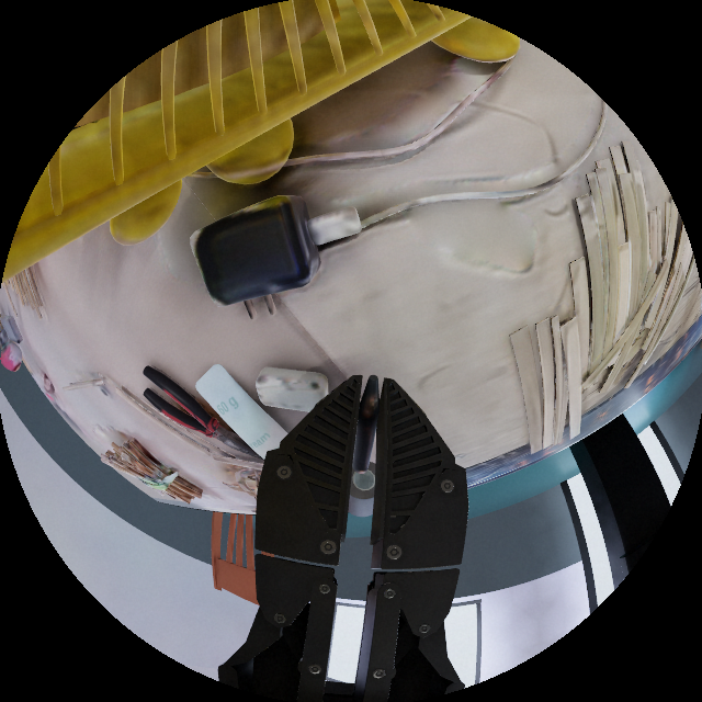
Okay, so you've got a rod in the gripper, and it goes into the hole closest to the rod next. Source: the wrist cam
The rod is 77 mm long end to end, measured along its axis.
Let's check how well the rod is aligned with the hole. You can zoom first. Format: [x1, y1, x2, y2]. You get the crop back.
[290, 410, 400, 520]
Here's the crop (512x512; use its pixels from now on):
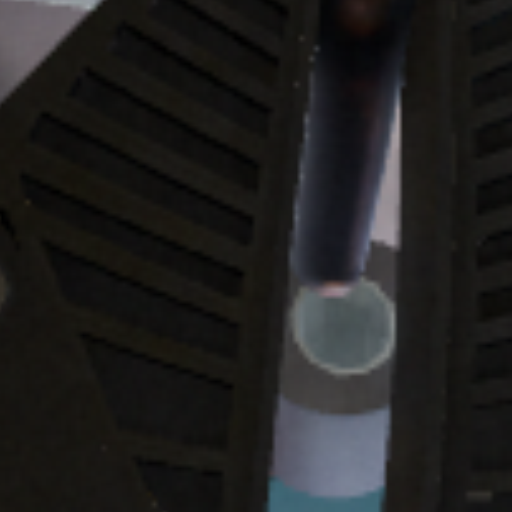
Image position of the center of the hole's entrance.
[344, 322]
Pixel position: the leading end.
[325, 265]
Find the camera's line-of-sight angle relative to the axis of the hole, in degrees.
26
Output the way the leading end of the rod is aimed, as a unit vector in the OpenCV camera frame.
[-0.05, 0.82, 0.56]
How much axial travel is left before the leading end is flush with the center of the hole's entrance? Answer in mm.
21.6 mm
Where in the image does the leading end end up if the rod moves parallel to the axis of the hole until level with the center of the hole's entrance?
[323, 329]
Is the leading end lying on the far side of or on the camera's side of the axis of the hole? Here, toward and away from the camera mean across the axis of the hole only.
camera's side
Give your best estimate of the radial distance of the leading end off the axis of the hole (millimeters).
3.5
